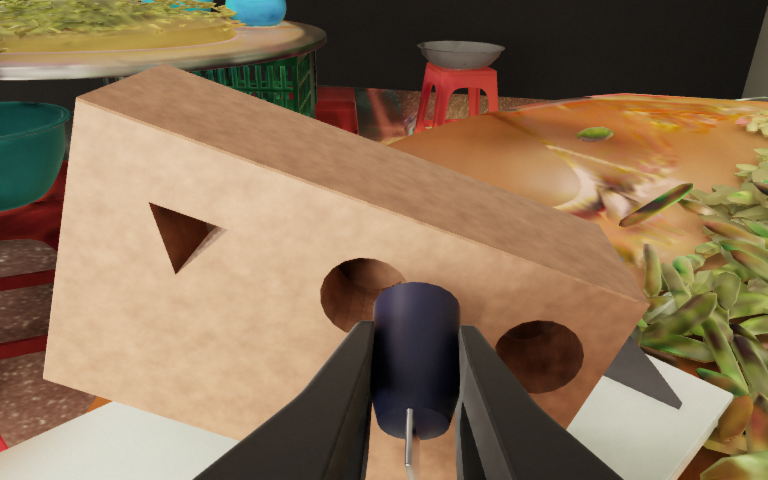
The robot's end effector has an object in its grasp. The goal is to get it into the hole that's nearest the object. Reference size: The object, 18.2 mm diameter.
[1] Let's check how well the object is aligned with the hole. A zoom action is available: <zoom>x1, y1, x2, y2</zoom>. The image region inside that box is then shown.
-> <zoom>220, 130, 570, 480</zoom>
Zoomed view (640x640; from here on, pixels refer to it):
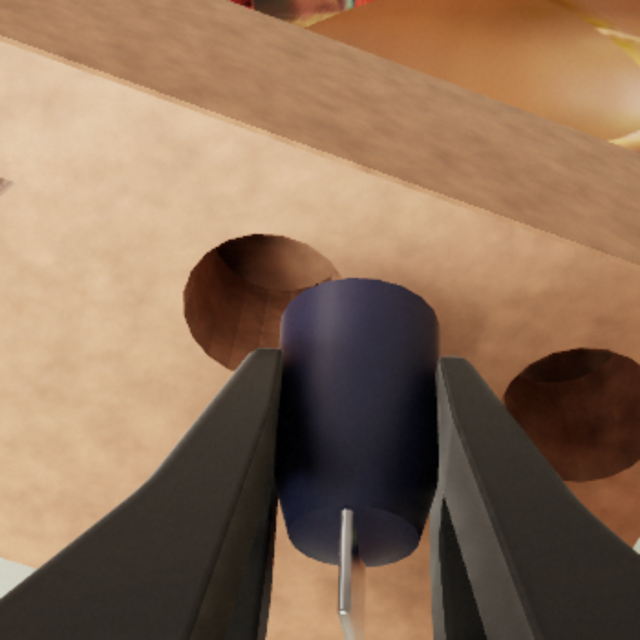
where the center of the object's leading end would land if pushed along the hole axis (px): [360, 311]
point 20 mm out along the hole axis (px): [247, 410]
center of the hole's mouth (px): [266, 308]
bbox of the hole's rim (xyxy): [183, 234, 351, 379]
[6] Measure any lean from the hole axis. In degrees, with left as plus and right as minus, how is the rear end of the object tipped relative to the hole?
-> -2°
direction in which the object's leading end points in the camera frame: [0.06, -0.72, 0.70]
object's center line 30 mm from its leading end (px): [352, 578]
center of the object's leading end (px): [359, 329]
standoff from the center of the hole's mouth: 3.8 mm
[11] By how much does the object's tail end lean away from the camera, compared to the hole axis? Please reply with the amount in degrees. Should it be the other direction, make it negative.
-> 20
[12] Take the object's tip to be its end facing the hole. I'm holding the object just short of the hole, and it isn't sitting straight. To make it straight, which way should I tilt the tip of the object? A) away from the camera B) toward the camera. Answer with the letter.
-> A
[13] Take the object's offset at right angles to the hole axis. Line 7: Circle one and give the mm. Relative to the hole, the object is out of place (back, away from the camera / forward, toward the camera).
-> Forward, toward the camera, 1.1 mm
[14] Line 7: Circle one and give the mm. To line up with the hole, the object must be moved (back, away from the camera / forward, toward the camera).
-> Back, away from the camera, 1.1 mm
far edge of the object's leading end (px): [351, 374]
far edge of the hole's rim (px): [260, 378]
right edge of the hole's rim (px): [351, 318]
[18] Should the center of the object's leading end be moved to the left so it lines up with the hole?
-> yes
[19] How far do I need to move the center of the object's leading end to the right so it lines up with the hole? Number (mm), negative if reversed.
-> -11.1
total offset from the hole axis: 11.2 mm
